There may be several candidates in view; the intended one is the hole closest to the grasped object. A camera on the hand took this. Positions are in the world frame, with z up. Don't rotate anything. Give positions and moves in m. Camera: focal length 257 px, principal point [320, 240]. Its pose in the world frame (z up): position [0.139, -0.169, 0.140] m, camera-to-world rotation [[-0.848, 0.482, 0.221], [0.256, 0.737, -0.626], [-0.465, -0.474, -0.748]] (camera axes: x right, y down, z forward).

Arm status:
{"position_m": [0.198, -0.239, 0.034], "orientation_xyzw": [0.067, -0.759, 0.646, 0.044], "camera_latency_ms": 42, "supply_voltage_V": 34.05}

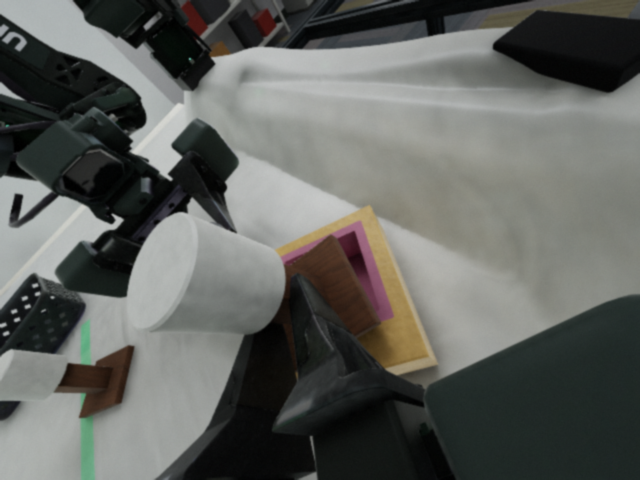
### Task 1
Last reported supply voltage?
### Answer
34.05 V
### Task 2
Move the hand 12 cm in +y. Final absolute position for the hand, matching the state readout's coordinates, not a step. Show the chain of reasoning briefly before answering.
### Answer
Now at [0.198, -0.239, 0.034]
Move by [0.000, 0.120, 0.000]
x: 0.198 + 0.000 = 0.198
y: -0.239 + 0.120 = -0.119
z: 0.034 + 0.000 = 0.034
=> [0.198, -0.119, 0.034]
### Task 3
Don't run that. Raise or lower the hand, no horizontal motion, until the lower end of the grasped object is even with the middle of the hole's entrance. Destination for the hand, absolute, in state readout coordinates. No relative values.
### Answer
[0.198, -0.239, 0.020]
